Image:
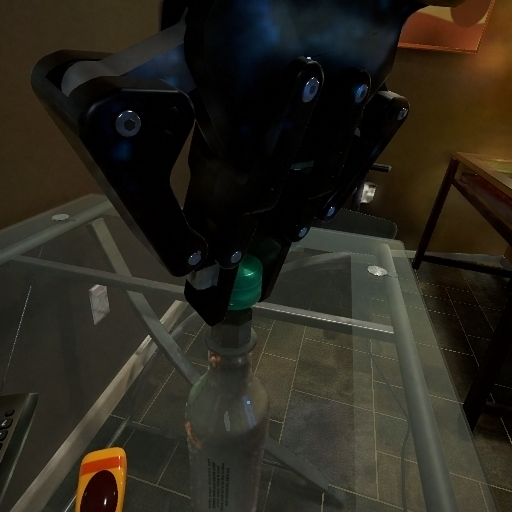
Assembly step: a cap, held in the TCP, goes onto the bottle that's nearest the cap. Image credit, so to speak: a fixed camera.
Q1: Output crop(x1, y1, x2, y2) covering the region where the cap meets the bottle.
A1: crop(190, 250, 290, 350)
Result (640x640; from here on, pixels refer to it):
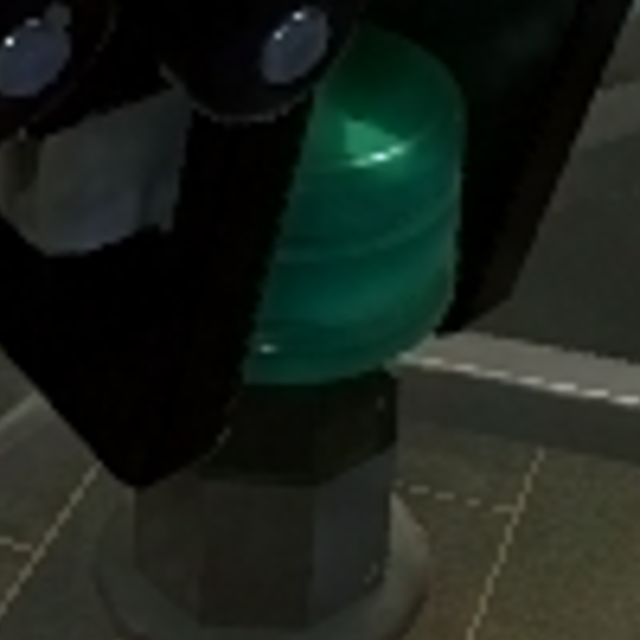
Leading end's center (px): [279, 282]
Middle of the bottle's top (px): [270, 402]
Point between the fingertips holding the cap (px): [257, 315]
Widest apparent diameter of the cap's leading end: 350 px
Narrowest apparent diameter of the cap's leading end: 197 px
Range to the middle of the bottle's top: 16.5 cm
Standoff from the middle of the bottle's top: 9.7 mm
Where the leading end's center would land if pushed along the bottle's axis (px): [273, 388]
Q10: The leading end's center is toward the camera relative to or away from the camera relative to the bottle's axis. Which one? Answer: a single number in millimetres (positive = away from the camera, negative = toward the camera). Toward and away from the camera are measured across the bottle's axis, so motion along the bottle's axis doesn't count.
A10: 1.7
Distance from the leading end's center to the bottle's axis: 1.7 mm
